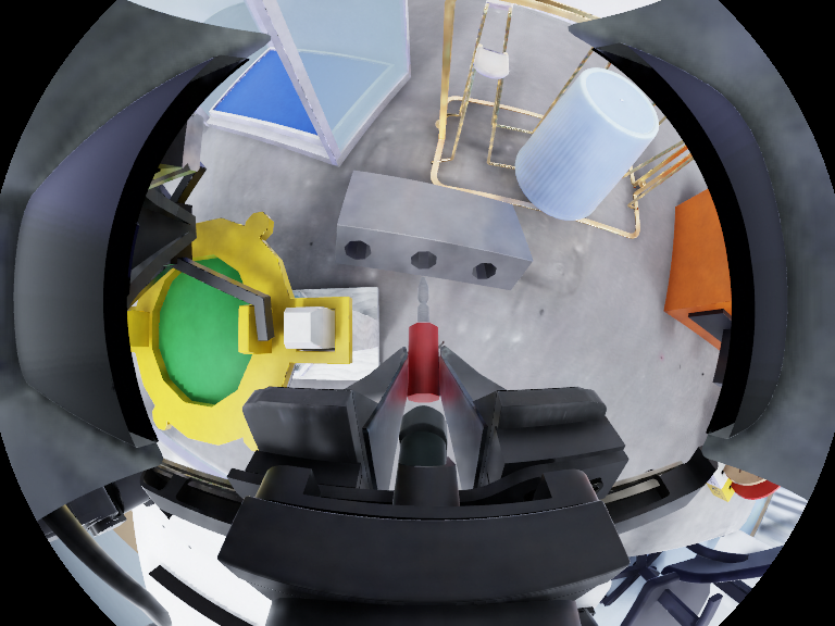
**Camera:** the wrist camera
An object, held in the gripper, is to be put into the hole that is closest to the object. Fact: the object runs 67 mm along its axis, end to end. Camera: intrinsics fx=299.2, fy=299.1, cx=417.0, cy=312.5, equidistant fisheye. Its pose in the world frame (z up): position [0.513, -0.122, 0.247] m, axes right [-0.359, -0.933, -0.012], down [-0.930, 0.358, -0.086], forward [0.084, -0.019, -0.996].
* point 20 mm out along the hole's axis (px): (424, 286)

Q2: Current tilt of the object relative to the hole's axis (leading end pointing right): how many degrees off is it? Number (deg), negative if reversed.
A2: +1
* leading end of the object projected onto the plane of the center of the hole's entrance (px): (422, 254)
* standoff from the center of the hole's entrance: 18.4 mm
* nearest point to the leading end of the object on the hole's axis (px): (424, 284)
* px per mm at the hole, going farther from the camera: 1.1

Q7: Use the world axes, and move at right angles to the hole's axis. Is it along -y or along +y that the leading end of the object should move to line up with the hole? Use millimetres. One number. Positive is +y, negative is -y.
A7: +0.1

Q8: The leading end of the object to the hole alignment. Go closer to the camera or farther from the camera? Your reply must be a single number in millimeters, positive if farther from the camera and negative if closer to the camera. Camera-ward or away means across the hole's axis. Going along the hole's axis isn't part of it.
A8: +5.0

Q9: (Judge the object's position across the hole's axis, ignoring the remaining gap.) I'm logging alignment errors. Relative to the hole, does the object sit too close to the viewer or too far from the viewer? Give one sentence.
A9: It sits too close to the viewer.
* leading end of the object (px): (423, 278)

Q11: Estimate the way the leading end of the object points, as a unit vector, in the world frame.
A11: [0.82, -0.32, -0.47]

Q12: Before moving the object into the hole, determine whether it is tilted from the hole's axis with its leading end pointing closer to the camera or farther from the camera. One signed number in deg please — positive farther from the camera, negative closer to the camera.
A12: -1

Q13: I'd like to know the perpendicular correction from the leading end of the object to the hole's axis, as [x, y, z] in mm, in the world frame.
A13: [-2.5, 0.1, -4.4]
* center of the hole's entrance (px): (423, 260)
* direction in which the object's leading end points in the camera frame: [0.01, -0.84, 0.55]
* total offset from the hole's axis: 5.0 mm
